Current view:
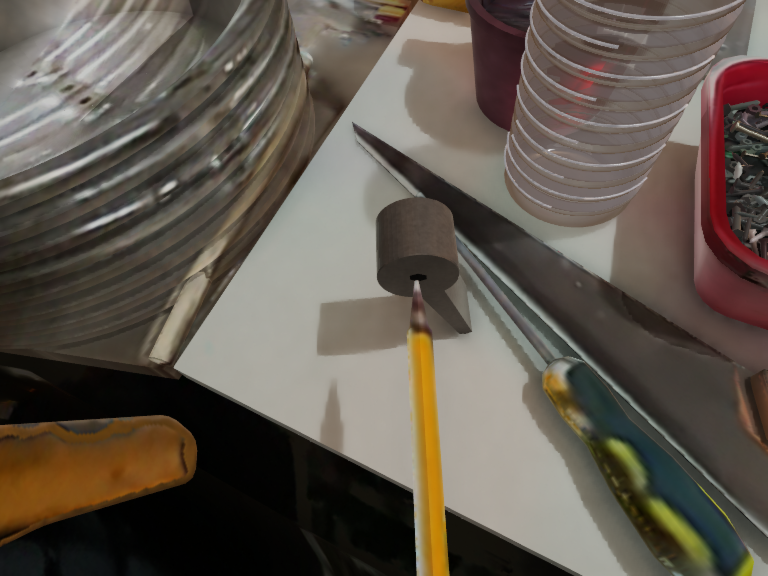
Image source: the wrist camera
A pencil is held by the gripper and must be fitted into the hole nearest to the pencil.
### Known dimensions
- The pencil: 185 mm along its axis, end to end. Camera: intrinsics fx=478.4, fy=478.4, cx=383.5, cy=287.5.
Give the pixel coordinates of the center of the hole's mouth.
(418, 277)
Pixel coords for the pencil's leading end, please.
(416, 281)
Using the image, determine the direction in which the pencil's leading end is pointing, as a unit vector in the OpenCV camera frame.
[-0.02, -0.87, 0.50]
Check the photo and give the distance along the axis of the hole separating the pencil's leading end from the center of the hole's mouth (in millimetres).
14.0 mm
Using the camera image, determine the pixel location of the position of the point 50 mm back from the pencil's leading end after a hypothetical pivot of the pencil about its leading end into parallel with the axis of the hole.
(424, 396)
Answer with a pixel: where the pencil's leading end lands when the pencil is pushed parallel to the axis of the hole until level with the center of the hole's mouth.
(414, 253)
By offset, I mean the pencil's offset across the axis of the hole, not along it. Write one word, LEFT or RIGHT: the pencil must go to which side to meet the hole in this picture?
RIGHT
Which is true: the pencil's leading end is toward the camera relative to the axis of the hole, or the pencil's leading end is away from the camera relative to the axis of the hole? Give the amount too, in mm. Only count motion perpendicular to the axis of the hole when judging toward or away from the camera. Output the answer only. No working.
Toward, 20.6 mm
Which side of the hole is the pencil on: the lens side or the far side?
the lens side
